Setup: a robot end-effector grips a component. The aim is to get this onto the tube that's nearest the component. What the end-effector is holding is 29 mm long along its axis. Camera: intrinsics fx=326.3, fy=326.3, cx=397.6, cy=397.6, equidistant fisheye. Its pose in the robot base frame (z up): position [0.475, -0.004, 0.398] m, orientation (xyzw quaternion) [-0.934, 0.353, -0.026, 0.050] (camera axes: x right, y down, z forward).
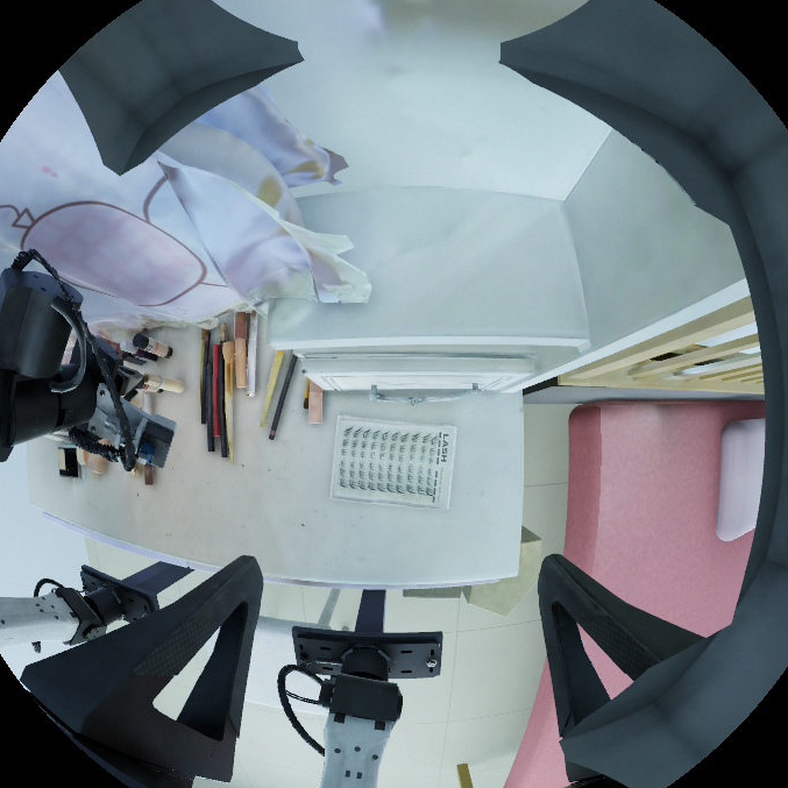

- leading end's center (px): (141, 382)
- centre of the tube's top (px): (145, 378)
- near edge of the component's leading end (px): (144, 383)
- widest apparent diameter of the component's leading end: 15 px
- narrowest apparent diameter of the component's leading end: 7 px
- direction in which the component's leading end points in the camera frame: [0.19, 0.07, 0.98]
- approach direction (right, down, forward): [-0.01, 0.11, 0.99]
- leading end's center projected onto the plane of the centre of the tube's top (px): (143, 382)
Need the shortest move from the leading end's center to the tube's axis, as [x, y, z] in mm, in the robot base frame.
[5.9, 2.0, 0.0]
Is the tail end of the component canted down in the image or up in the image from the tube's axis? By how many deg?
Unclear from this view: somewhere between 14° up and 15° down. A closer look or another angle would help.
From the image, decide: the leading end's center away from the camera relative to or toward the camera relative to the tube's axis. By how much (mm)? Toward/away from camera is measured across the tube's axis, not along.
Can't tell exactly from this view: probably between 2.0 mm toward and 8.0 mm away. I'd look again from closer, or from another side.
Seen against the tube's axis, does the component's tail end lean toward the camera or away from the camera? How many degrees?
Can't tell exactly from this view: probably between 4° away and 33° away. I'd look again from closer, or from another side.
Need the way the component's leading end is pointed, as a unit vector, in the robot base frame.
[0.18, -0.11, -0.98]
